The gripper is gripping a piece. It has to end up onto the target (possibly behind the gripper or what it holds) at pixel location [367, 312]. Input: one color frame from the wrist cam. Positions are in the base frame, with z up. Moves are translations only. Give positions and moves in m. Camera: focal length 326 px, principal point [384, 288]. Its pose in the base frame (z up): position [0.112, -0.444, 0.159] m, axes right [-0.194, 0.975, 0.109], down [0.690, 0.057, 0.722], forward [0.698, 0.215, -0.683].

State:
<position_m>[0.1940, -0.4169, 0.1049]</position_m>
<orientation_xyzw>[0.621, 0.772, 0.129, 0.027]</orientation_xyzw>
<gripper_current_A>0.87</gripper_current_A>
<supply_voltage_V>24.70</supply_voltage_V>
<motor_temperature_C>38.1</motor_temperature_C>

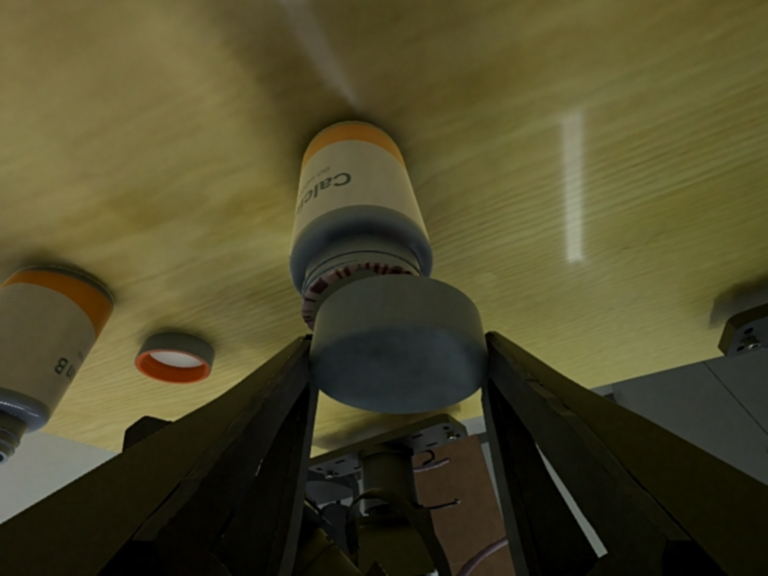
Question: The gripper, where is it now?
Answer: [0.1940, -0.4169, 0.1049]
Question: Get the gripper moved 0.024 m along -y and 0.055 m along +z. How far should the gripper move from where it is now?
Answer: [0.0000, -0.0240, 0.0550]
